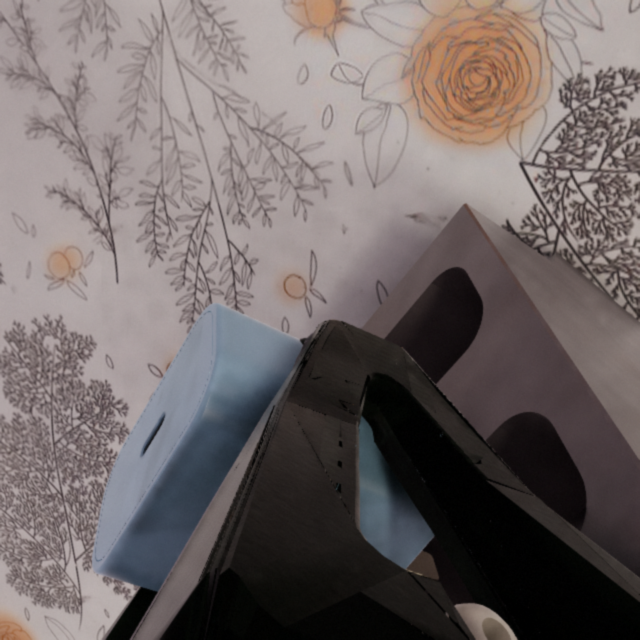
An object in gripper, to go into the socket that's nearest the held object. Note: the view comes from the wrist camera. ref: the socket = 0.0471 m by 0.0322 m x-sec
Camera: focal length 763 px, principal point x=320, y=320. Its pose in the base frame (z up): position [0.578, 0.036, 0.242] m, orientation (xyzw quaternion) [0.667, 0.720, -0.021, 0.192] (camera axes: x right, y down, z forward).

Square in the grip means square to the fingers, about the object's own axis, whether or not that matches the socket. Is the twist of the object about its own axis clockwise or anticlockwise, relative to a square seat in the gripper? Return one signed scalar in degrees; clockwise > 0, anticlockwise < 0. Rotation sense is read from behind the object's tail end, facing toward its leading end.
-5
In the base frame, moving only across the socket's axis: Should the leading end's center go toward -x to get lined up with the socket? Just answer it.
Yes
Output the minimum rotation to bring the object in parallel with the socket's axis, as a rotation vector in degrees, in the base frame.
[-1, -2, -3]
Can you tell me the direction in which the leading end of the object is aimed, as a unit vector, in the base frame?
[0.44, 0.75, -0.49]
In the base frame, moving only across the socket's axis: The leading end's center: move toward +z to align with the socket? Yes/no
No
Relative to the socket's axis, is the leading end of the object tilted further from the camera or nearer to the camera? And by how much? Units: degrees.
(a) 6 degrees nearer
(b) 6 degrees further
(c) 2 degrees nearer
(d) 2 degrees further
c
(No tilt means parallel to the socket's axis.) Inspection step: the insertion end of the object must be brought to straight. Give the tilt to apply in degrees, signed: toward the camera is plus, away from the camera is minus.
-2°
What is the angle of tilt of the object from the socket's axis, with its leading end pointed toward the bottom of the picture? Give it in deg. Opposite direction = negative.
-4
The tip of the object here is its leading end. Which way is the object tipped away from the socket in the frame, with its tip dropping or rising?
rising
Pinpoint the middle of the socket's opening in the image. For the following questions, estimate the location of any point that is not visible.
x=474, y=536
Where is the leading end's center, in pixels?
x=454, y=546
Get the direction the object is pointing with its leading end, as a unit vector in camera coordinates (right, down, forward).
[0.85, 0.40, 0.35]
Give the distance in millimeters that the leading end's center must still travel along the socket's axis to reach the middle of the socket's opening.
3.1 mm
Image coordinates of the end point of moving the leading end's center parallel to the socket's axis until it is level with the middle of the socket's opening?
x=467, y=552
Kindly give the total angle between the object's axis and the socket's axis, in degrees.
4
